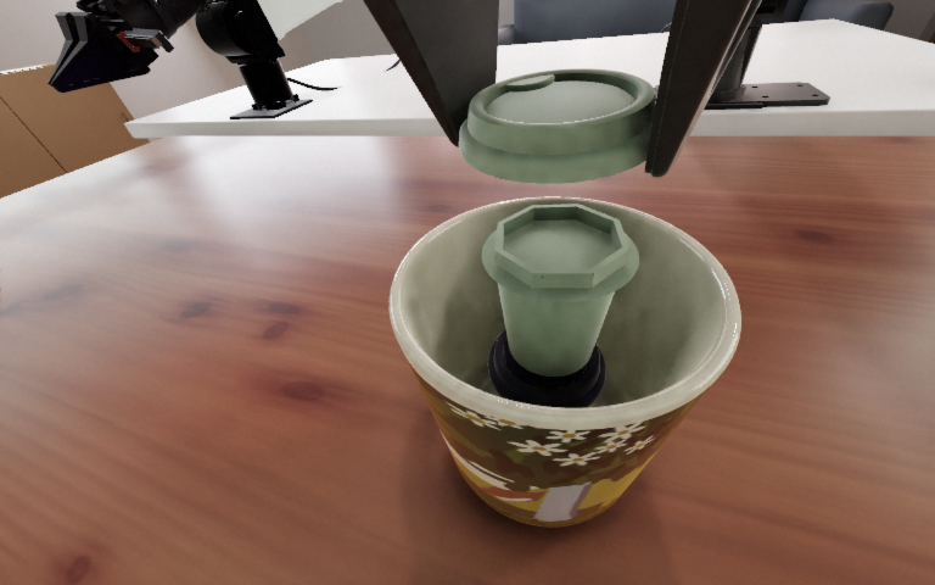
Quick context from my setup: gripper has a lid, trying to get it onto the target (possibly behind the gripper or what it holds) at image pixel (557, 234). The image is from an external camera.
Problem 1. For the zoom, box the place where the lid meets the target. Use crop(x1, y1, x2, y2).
crop(430, 60, 700, 330)
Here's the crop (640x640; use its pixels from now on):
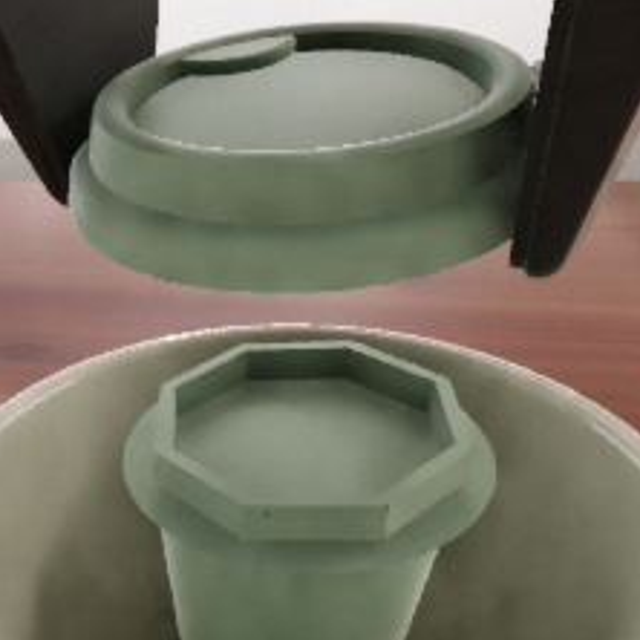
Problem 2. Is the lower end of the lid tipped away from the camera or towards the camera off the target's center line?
away
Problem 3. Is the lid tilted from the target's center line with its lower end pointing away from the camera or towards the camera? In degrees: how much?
away, 3.9°
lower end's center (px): [296, 181]
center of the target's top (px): [303, 412]
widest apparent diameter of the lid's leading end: 480 px
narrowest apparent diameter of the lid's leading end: 192 px
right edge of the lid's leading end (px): [547, 172]
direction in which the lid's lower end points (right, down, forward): [0.12, 0.70, 0.70]
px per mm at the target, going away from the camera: 5.6
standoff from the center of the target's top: 21 mm
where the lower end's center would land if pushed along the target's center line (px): [281, 414]
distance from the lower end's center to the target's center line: 2 mm
